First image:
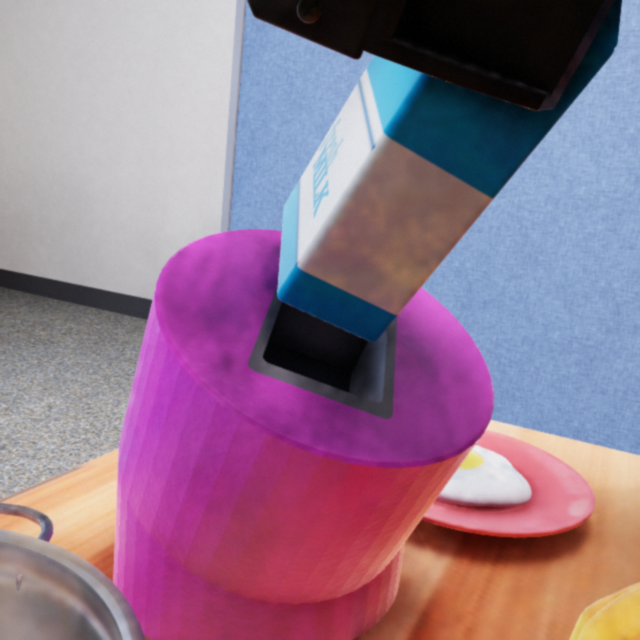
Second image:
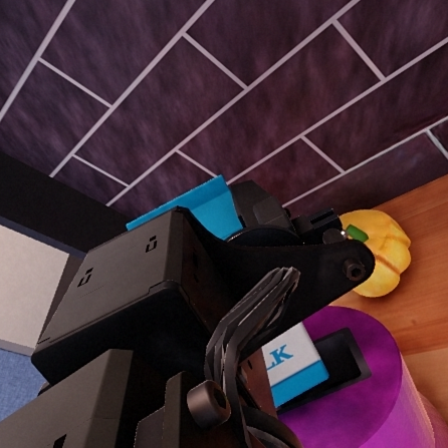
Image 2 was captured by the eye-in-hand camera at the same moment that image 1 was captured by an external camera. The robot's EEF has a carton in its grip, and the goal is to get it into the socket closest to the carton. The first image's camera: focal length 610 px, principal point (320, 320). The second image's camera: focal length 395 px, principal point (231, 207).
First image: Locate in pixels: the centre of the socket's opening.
(334, 323)
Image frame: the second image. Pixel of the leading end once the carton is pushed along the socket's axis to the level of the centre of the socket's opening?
(281, 393)
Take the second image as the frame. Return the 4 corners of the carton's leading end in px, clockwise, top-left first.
(229, 392), (311, 347), (331, 378), (237, 431)
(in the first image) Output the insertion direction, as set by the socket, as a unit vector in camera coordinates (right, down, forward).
[-0.34, 0.77, 0.55]
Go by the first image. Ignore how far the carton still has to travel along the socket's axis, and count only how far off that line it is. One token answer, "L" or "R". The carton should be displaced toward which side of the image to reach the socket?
R
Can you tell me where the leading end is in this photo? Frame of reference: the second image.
(277, 386)
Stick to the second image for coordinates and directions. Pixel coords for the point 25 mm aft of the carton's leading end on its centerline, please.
(251, 340)
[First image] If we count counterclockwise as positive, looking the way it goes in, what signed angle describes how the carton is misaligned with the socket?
9°
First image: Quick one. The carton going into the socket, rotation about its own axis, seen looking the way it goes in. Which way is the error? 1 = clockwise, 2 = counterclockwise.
2
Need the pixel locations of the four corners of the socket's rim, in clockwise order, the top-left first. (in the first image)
(296, 260), (389, 296), (382, 404), (261, 360)
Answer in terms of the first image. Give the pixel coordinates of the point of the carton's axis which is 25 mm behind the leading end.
(379, 191)
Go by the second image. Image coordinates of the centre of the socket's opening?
(305, 371)
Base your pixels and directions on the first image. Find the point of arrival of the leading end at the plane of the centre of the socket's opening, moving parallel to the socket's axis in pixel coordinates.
(317, 287)
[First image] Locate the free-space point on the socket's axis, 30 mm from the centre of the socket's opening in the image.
(384, 214)
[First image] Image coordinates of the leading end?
(324, 271)
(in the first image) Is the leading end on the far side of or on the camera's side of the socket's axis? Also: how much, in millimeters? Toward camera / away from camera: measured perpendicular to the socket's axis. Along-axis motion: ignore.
12.6 mm to the far side
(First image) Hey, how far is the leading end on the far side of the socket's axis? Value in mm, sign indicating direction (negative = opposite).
12.6
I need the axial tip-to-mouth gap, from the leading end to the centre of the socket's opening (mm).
5.0
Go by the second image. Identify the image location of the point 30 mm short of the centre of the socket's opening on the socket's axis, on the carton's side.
(278, 324)
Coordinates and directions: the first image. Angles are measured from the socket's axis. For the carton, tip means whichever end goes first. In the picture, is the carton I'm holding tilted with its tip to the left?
Yes
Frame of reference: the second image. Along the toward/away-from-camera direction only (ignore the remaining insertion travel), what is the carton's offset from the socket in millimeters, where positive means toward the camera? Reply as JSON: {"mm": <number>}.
{"mm": 3.0}
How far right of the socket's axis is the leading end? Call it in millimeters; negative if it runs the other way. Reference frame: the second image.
-14.3
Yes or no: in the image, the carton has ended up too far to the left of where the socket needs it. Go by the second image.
Yes
